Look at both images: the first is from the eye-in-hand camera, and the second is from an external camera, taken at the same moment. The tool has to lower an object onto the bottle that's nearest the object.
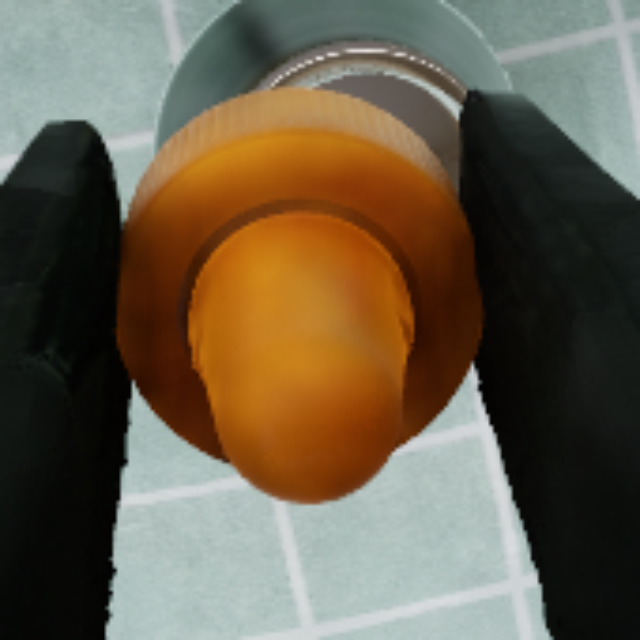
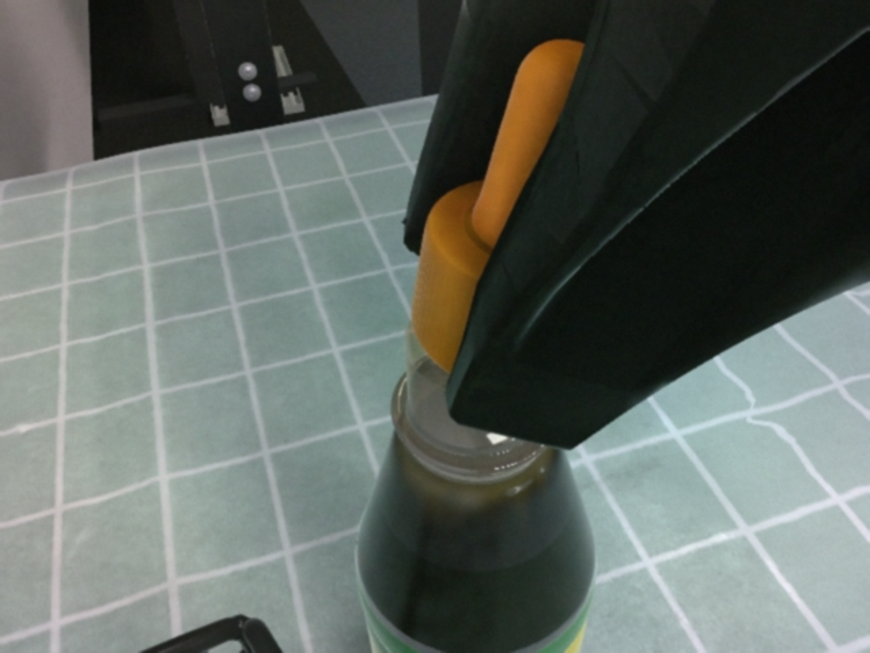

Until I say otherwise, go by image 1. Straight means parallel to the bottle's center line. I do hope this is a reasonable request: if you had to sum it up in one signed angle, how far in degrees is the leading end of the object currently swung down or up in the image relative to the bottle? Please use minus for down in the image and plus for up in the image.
+8°
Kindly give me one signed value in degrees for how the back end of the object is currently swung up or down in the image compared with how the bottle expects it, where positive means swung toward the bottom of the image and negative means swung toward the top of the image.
+8°
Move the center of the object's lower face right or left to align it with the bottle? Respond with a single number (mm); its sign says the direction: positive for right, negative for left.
8
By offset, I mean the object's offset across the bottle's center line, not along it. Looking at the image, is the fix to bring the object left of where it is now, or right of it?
The fix is to bring it right.
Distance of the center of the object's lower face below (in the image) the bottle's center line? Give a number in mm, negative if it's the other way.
4
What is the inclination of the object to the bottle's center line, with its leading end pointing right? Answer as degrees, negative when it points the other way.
0
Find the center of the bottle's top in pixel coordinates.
[364, 185]
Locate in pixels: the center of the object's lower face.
[294, 253]
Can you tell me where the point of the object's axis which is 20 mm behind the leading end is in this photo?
[300, 321]
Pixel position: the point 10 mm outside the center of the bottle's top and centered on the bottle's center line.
[370, 194]
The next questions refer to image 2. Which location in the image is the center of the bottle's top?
[475, 392]
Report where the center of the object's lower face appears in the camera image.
[510, 325]
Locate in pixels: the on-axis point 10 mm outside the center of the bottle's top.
[476, 354]
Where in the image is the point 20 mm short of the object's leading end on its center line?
[533, 218]
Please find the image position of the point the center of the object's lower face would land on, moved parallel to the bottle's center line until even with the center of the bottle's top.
[505, 423]
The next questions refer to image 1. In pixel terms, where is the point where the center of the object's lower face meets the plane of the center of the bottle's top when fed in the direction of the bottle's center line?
[290, 223]
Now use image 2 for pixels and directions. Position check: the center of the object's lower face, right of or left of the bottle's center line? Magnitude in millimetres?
6 mm right
